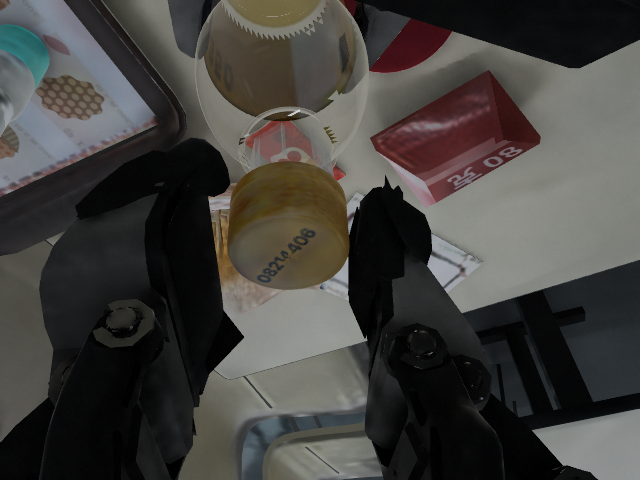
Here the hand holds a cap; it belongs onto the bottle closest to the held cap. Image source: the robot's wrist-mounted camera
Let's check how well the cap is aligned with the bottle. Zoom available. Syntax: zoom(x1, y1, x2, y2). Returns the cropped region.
zoom(170, 50, 410, 290)
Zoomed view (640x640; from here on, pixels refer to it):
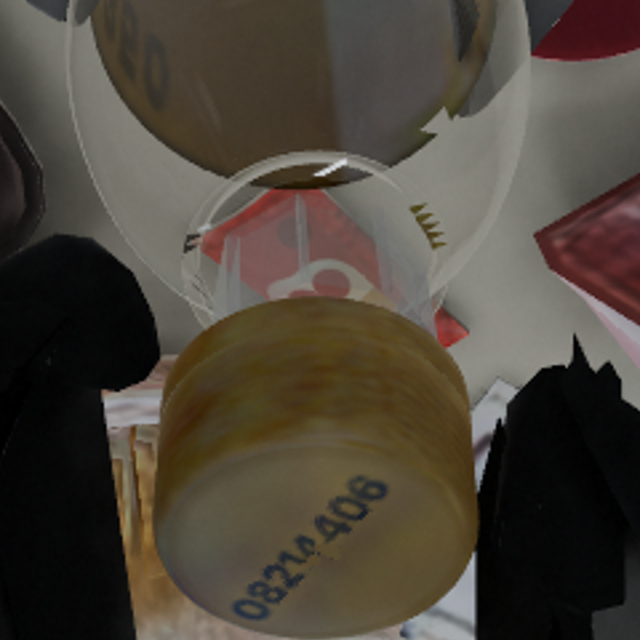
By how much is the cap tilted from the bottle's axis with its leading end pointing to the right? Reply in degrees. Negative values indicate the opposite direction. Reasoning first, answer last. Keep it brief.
Leading end at (316, 412)
10 mm back along its center line: (316, 489)
If it were straight, that would be at (320, 487)
The difference has a component of 4.1 px to the left
At about 11.11 px/mm, that's 4.1 / 11.11 = 0.4 mm
Its rear end leans asin(0.4 / 10) = 2° that way, so its leading end points to the right
Answer: 2
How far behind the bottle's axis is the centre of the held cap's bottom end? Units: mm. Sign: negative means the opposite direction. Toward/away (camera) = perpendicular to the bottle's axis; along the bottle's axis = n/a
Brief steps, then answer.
Leading end at (316, 412), bottle at (325, 361)
Gap along the axis ≈ 13.6 mm
Pushed straight on, it lands at (311, 322)
Its miss has a component of 39.0 px toward the viewer
Scale that way ≈ 7.55 px/mm
Offset = 39.0 / 7.55 = 5.2 mm
Answer: -5.2
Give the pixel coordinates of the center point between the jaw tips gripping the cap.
(317, 423)
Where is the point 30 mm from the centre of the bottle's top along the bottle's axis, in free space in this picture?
(340, 576)
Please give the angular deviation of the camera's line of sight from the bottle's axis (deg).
40
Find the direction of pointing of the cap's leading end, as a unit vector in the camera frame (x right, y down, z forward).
[-0.04, -0.74, 0.67]
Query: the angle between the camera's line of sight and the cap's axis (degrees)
44
